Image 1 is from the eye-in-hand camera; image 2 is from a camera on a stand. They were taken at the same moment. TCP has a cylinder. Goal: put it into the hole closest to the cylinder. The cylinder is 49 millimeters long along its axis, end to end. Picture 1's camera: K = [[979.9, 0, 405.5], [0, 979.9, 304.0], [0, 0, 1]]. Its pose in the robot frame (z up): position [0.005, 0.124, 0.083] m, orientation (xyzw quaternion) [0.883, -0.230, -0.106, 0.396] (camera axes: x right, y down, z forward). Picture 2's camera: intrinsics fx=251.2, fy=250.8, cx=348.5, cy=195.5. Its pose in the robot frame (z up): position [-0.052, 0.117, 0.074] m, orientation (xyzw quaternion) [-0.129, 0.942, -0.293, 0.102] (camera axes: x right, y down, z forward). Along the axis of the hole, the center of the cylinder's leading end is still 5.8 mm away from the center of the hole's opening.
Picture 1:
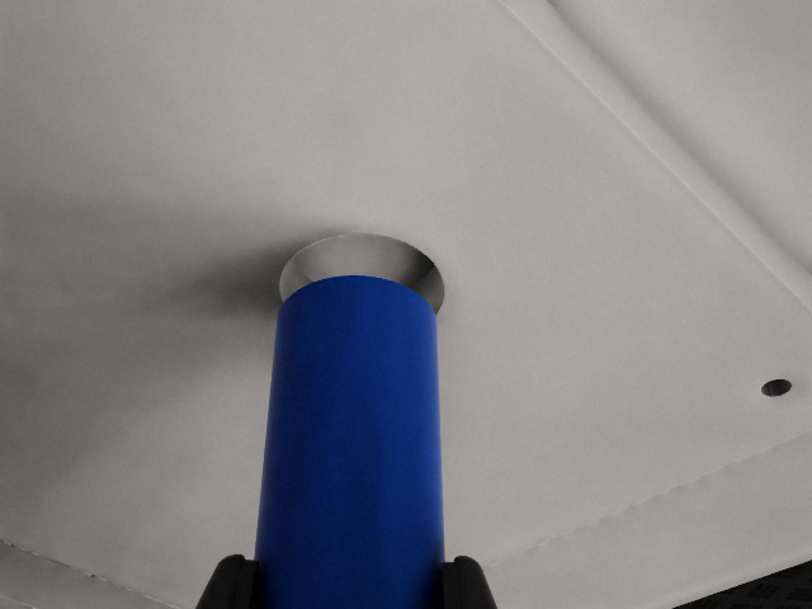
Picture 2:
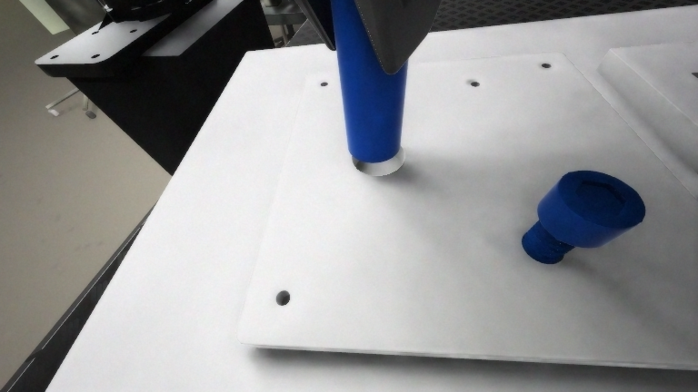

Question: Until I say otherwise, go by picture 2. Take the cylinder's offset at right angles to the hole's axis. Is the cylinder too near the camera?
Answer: Yes

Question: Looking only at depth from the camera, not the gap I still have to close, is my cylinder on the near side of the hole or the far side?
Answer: It's on the near side.

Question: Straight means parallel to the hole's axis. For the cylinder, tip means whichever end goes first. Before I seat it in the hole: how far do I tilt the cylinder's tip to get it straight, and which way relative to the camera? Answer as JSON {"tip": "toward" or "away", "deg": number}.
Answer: {"tip": "away", "deg": 3}

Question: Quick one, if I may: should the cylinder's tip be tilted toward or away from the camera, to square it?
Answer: Away

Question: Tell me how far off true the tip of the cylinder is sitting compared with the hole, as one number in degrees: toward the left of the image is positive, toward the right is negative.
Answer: 2°

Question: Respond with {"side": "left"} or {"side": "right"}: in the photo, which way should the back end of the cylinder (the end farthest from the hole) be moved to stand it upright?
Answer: {"side": "left"}
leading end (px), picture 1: (357, 323)
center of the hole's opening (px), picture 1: (362, 293)
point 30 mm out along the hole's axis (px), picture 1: (349, 556)
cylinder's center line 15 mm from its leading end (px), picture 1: (353, 456)
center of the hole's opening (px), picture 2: (378, 155)
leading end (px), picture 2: (373, 145)
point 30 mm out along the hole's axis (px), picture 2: (375, 63)
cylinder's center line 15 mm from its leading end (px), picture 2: (373, 101)
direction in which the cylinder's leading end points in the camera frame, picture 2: [0.09, 0.61, 0.78]
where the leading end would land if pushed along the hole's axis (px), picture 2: (374, 159)
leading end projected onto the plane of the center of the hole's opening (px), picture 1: (359, 280)

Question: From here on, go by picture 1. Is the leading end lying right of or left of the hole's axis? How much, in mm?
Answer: 0.3 mm left
